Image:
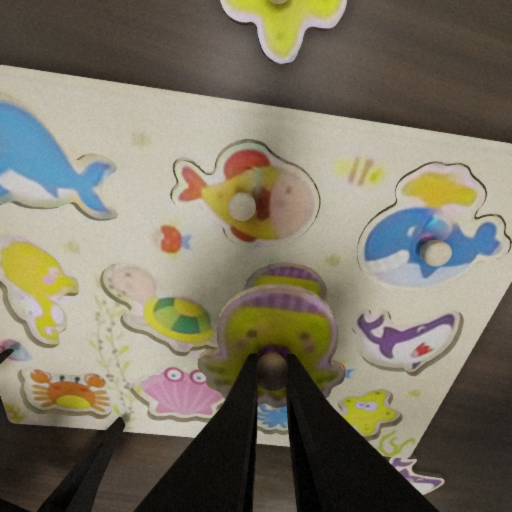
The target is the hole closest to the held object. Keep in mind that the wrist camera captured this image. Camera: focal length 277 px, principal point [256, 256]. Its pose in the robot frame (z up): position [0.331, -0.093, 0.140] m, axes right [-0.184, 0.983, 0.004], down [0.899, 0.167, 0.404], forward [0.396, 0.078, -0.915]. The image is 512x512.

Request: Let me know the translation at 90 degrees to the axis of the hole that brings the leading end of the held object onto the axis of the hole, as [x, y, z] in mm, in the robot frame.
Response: [11.6, 11.0, 0.0]

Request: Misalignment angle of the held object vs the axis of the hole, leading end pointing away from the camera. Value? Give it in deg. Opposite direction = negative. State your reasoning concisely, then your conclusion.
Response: Leading end at [273, 351]
10 mm back along its center line: [274, 369]
If it were straight, that would be at [274, 371]
The difference has a component of 1.5 px toward the camera
At about 2.01 px/mm, that's 1.5 / 2.01 = 0.7 mm
Its tail end leans asin(0.7 / 10) = 4° that way, so its leading end points away from the camera
Final answer: 4

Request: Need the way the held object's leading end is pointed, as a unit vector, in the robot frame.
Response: [0.07, 0.03, -1.00]

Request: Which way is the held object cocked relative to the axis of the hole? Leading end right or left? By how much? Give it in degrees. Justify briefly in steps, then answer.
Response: Leading end at [273, 351]
10 mm back along its center line: [274, 369]
If it were straight, that would be at [274, 371]
The difference has a component of 0.2 px left
At about 2.69 px/mm, that's 0.2 / 2.69 = 0.1 mm
Its tail end leans asin(0.1 / 10) = 1° that way, so its leading end points right
Final answer: Right, 1 degree

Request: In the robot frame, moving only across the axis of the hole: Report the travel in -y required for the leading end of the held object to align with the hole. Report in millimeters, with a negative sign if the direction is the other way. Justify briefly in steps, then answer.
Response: Move right ≈ 6.9 mm, along [-0.31, 0.95, 0.00]
Move away from the camera ≈ 14.5 mm, along [0.95, 0.31, 0.00]
y: 6.9 × 0.95 + 14.5 × 0.31 = 11.0 mm
Final answer: -11.0

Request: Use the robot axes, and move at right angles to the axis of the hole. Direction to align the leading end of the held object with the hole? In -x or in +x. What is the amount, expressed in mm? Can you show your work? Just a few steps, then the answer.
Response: Move right ≈ 6.9 mm, along [-0.31, 0.95, 0.00]
Move away from the camera ≈ 14.5 mm, along [0.95, 0.31, 0.00]
x: 6.9 × -0.31 + 14.5 × 0.95 = 11.6 mm
Final answer: +x, 11.6 mm

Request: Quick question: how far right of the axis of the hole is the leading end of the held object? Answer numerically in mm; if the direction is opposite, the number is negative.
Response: -6.9

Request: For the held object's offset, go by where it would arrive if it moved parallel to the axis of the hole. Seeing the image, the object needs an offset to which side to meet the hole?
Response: The right

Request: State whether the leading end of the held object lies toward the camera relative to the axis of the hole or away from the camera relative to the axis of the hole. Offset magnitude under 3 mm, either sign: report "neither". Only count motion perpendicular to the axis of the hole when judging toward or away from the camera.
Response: Toward

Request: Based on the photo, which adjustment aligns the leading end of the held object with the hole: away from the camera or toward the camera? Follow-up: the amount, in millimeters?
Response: Away, 14.5 mm
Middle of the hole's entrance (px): [282, 311]
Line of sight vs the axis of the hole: 35 degrees
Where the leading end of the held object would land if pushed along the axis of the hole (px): [268, 291]
